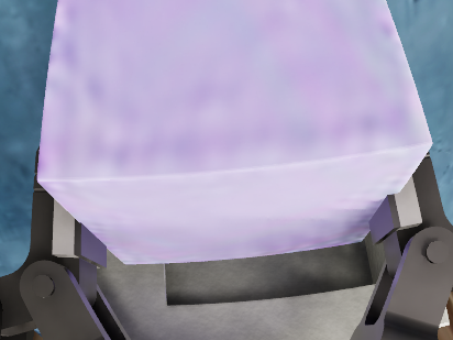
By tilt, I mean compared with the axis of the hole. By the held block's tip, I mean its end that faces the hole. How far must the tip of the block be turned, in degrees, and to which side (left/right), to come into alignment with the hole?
7 degrees, left

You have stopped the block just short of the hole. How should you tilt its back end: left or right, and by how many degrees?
Right, 7°

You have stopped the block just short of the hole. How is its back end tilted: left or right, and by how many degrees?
Left, 7°

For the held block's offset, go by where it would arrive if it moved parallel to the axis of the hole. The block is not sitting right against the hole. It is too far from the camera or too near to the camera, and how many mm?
Too far from the camera, by 4.8 mm.

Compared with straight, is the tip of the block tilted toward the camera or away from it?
The tip is tilted 3° away from the camera.

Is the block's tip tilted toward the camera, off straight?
No.

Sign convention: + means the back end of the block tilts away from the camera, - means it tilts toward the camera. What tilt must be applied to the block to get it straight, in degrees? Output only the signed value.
+3

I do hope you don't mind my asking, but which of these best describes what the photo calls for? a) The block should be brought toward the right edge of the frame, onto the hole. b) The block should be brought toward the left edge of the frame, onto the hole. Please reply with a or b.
a

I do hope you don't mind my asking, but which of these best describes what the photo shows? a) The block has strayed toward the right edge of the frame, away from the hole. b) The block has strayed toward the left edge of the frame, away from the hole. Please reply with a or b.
b

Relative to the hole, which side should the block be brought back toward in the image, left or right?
Right
